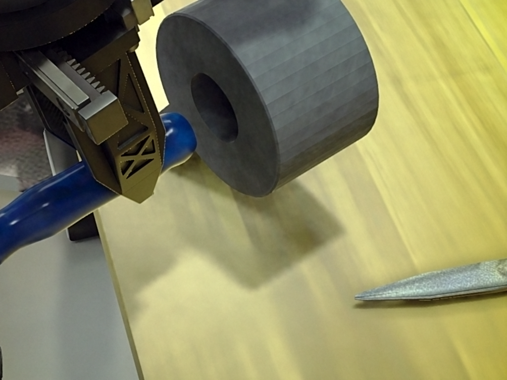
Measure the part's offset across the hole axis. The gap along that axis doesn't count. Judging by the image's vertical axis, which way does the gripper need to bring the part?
Up

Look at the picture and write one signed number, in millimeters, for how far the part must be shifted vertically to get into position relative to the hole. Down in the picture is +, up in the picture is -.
-2.1 mm

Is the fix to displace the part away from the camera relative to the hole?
No

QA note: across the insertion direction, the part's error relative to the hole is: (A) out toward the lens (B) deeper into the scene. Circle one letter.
B
